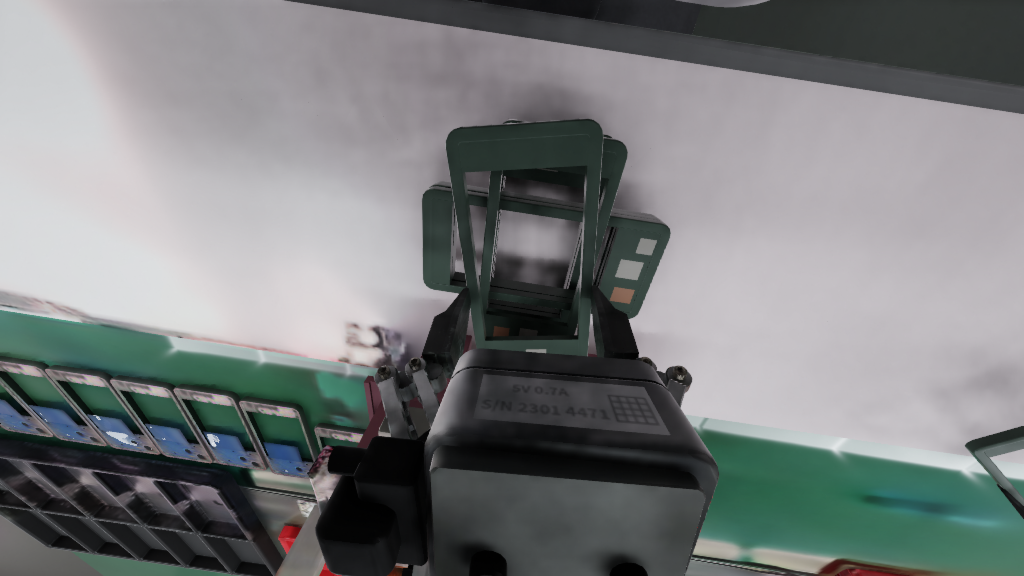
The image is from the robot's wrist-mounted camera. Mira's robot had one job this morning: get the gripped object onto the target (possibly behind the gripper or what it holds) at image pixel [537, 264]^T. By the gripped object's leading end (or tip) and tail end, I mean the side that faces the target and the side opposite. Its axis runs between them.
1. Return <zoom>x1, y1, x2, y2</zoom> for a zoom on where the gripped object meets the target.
<zoom>310, 0, 830, 520</zoom>
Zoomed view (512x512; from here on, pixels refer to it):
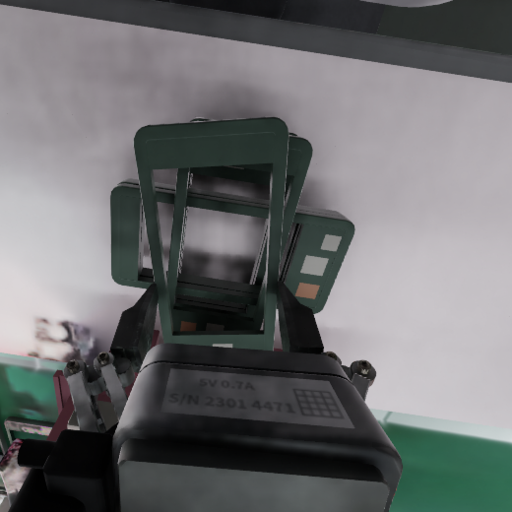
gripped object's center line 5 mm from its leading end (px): [215, 272]
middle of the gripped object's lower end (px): [215, 268]
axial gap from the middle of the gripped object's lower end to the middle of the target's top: 21.4 mm
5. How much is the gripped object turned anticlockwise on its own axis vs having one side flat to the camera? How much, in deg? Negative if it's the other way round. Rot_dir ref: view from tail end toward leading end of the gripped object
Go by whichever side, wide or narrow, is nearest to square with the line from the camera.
3.4
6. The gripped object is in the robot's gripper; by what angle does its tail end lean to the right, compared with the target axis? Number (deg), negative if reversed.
1.1
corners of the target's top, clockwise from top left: [181, 118], [318, 139], [253, 356], [160, 342]
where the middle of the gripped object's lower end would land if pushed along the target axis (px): [216, 253]
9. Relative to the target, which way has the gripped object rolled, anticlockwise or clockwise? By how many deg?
11.2° anticlockwise
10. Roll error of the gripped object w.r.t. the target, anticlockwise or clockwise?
anticlockwise
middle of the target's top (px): [224, 260]
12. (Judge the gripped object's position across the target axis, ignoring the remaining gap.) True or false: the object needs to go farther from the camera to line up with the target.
True
